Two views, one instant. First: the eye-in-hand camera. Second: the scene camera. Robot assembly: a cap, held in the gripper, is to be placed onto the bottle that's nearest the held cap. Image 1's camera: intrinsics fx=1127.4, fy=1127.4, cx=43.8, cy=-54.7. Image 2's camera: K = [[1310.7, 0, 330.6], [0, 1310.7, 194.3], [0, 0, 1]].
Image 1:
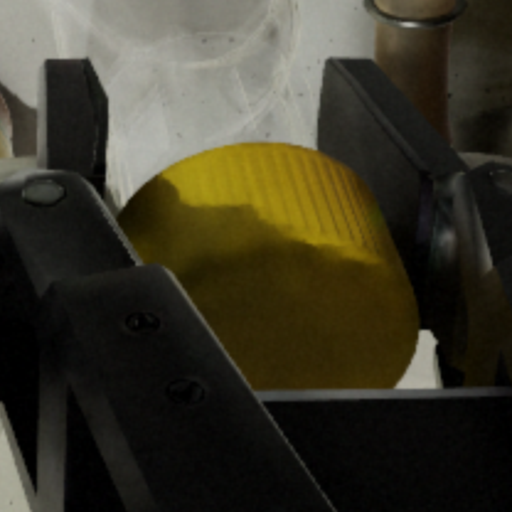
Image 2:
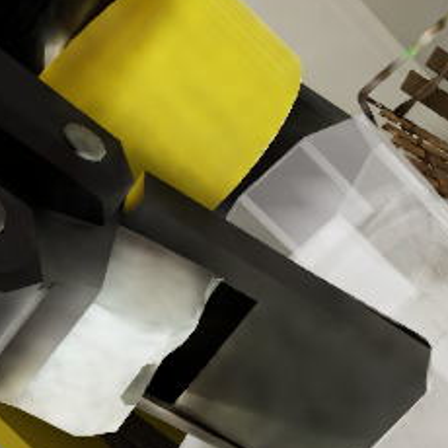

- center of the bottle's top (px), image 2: [285, 205]

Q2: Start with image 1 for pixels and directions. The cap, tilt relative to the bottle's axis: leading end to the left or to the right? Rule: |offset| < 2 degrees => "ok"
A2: ok
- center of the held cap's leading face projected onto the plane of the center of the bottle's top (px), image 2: [256, 229]
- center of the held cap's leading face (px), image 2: [190, 165]
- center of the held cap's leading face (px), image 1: [243, 248]
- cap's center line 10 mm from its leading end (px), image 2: [127, 105]
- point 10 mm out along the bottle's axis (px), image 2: [226, 147]
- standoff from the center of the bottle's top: 11 mm
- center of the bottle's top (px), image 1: [226, 212]
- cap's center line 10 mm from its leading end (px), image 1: [260, 310]
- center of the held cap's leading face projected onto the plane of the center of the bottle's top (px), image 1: [226, 187]
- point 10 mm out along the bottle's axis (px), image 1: [242, 267]

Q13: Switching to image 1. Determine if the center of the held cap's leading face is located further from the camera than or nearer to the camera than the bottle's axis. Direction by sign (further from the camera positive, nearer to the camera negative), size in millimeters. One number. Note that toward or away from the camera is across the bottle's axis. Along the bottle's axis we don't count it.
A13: -4

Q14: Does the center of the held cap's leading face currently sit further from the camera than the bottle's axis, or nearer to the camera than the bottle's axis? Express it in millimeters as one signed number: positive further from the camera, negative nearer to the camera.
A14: -4

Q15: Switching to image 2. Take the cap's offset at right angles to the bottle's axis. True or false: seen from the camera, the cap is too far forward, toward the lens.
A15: False
